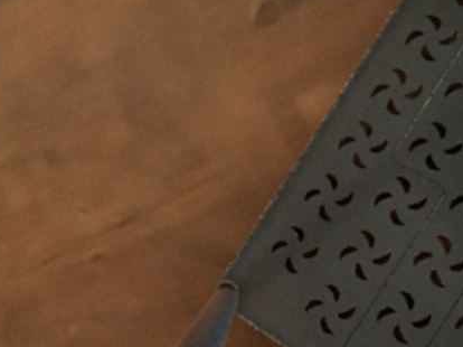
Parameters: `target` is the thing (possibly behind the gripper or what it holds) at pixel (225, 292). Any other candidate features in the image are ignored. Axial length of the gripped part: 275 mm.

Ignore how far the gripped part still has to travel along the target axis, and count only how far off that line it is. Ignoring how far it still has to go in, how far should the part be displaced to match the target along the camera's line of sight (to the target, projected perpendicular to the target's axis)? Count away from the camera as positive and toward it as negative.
+4.7 mm
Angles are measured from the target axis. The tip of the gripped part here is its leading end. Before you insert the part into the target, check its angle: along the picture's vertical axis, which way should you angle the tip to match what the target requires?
Down
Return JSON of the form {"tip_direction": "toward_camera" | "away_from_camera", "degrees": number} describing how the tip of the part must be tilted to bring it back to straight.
{"tip_direction": "toward_camera", "degrees": 17}
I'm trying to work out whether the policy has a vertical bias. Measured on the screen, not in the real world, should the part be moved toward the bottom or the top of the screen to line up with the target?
Top
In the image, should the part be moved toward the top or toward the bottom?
Top
